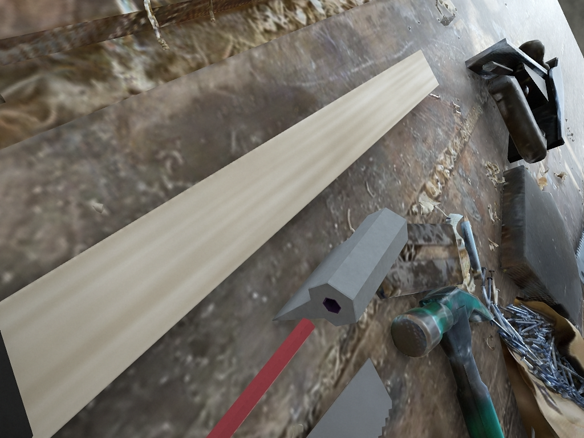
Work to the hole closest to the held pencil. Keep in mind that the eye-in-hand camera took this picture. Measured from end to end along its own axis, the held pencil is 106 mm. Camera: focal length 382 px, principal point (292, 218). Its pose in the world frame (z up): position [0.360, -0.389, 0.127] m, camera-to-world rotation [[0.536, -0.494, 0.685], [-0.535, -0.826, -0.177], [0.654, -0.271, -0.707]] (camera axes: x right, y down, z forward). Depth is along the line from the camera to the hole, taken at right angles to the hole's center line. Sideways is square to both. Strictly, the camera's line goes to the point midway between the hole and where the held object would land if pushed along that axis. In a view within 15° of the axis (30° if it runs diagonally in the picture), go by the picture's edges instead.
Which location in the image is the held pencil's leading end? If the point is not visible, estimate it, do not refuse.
(308, 324)

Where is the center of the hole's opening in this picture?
(331, 305)

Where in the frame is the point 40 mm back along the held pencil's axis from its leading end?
(230, 422)

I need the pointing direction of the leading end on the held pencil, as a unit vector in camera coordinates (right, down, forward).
[0.59, -0.55, 0.59]

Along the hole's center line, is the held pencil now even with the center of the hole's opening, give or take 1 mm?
no

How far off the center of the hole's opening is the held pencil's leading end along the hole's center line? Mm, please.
11 mm

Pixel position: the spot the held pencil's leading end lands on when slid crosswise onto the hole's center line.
(316, 326)

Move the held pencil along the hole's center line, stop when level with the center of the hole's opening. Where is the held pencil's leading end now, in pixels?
(323, 303)

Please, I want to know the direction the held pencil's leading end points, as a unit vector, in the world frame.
[0.99, 0.03, 0.12]

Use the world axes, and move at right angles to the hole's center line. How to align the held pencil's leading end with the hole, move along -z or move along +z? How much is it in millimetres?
+z, 3 mm

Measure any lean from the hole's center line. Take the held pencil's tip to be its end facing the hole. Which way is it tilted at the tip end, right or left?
right

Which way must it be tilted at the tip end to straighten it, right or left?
left

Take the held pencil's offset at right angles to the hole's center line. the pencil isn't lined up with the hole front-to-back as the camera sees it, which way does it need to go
forward, toward the camera

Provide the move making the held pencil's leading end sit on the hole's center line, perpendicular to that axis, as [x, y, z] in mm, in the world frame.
[0.0, -1.6, 2.9]

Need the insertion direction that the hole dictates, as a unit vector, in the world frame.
[1.00, 0.00, 0.00]

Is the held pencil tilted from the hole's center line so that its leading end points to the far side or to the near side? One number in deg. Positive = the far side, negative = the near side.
-7

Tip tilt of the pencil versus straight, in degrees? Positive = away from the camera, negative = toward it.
-7°

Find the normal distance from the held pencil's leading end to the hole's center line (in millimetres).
3 mm

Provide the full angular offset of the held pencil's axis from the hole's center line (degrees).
7°
